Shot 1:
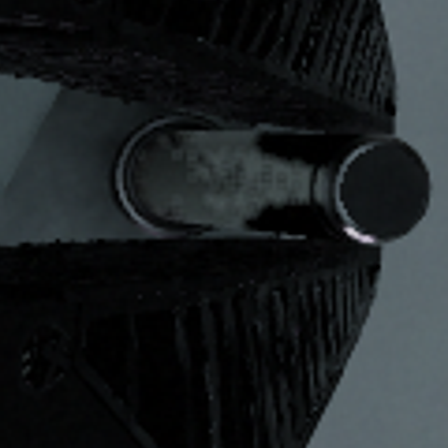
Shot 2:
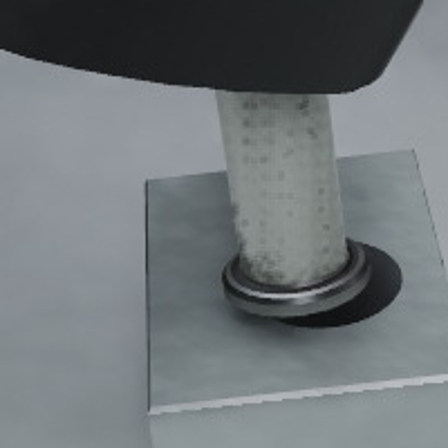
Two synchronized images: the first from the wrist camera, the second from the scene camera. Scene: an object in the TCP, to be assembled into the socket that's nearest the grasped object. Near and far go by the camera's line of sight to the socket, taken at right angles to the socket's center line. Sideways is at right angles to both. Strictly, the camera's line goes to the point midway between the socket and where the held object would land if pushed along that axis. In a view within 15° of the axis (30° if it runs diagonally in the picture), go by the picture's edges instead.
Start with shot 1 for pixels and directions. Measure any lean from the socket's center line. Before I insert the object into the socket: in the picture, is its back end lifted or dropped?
Lifted
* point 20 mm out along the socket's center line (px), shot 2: (309, 112)
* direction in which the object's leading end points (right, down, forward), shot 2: [0.14, 0.86, 0.50]
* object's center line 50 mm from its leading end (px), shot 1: (350, 187)
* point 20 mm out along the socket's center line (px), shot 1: (258, 191)
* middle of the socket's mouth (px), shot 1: (199, 168)
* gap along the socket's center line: 1.8 mm
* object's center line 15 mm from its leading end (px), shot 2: (278, 147)
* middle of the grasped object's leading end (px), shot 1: (174, 175)
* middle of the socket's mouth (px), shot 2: (325, 282)
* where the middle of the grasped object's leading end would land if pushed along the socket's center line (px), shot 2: (298, 296)
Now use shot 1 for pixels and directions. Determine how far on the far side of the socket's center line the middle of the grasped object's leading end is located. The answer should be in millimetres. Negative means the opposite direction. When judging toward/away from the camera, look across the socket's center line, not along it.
-2.9
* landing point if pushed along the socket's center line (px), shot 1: (169, 173)
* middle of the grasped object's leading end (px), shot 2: (297, 282)
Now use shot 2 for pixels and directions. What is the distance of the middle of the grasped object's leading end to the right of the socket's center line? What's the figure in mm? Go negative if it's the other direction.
-2.8
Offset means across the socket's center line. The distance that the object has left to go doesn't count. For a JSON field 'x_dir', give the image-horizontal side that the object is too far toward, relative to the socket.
left
